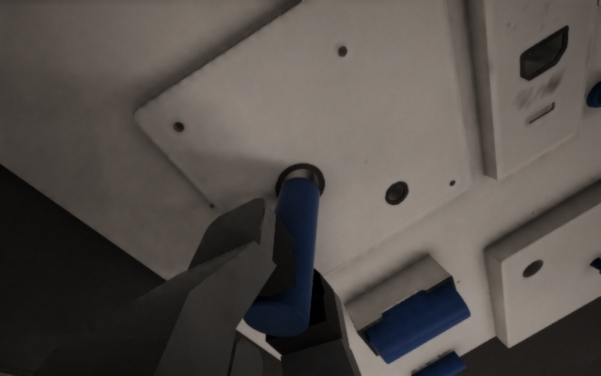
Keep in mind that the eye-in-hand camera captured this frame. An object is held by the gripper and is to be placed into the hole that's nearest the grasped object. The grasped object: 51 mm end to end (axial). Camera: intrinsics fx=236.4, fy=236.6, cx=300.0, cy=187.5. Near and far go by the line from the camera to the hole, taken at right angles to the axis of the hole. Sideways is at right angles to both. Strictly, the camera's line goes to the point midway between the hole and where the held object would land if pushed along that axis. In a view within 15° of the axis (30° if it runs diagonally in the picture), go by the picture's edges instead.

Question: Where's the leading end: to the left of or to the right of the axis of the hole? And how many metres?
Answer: Left, 0.001 m

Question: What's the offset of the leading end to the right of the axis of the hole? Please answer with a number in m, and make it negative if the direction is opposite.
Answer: -0.001

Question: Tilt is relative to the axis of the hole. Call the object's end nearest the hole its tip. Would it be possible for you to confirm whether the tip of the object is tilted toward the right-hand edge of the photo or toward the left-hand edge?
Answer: It is tilted toward the right-hand edge.

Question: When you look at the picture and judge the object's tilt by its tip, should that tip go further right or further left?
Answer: The tip should go further left.

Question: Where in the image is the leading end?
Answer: [300, 192]

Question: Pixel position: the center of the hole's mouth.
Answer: [300, 187]

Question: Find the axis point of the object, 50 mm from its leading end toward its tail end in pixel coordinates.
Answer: [275, 319]

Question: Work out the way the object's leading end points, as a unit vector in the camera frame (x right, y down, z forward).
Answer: [0.12, -0.58, 0.81]

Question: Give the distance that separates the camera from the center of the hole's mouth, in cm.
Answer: 10.1 cm

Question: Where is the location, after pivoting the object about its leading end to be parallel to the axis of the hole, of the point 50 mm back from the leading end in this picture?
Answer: [353, 296]

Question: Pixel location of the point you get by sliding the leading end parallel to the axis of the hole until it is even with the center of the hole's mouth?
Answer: [297, 187]

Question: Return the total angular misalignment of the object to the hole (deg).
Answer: 22 deg
